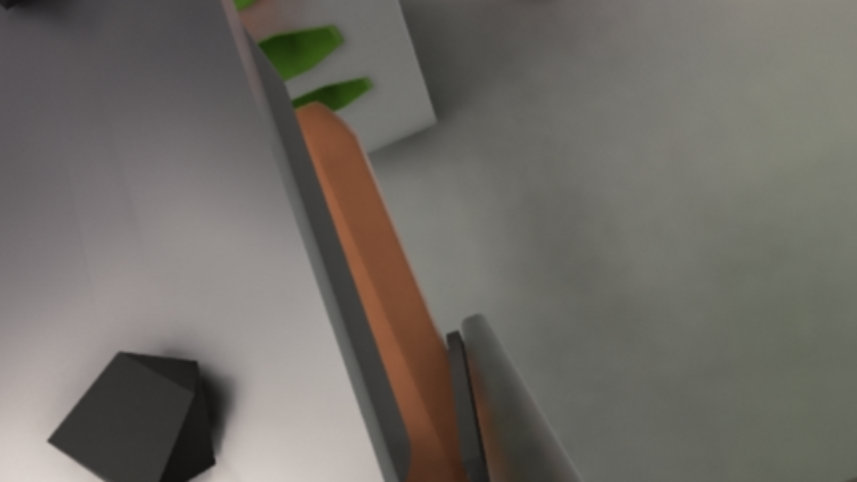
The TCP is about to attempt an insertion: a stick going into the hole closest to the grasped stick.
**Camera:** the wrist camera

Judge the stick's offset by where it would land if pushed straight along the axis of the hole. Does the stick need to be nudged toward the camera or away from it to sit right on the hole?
Toward it
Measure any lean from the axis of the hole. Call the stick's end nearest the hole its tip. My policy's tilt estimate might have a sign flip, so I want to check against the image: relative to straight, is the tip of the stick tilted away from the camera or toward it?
The tip is tilted toward the camera.
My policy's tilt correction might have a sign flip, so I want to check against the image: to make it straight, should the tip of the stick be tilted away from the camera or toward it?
The tip should be tilted away from the camera.
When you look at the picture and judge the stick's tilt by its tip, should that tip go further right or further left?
The tip should go further right.
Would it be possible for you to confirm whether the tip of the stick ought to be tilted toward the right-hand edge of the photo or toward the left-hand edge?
It ought to be tilted toward the right-hand edge.
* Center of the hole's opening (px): (264, 66)
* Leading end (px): (280, 115)
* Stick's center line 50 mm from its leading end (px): (416, 429)
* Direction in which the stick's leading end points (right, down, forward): [-0.39, -0.89, -0.23]
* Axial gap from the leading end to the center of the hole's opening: 6 mm
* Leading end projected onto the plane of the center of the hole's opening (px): (264, 74)
